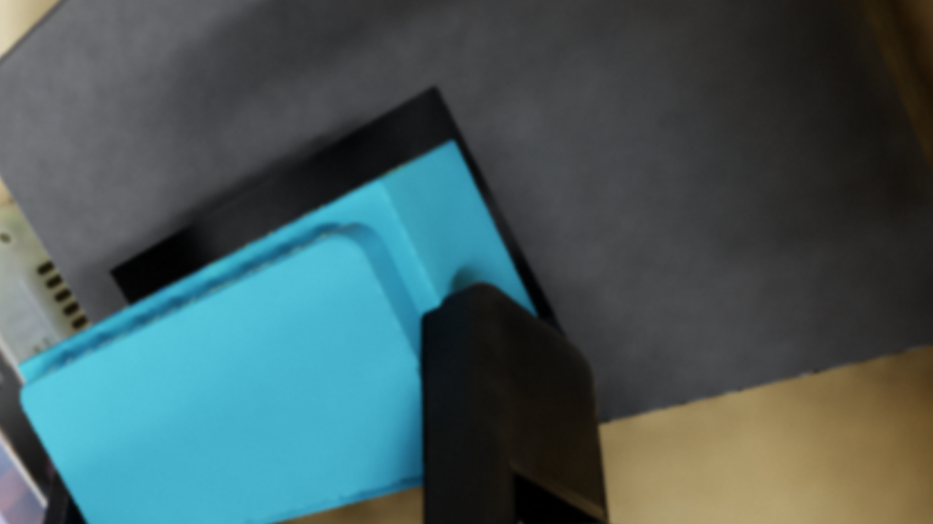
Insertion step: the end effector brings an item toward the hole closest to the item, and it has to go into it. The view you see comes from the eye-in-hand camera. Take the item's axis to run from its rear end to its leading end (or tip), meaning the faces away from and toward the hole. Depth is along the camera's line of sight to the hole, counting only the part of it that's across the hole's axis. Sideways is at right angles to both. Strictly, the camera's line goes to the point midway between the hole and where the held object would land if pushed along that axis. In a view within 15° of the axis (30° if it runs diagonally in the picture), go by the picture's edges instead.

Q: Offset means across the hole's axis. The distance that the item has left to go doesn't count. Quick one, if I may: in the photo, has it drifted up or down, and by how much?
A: Down, 4.8 mm

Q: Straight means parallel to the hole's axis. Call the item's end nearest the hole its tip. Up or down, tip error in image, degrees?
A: Down 3°

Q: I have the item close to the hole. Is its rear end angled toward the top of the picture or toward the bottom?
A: Top

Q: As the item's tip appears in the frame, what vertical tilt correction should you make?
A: Tip tilted up

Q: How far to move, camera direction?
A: 5.3 mm away from the camera.

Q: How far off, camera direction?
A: 5.3 mm too close to the camera.

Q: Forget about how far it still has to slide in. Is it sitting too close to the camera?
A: Yes

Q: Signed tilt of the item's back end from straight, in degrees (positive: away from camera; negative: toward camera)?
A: -5°
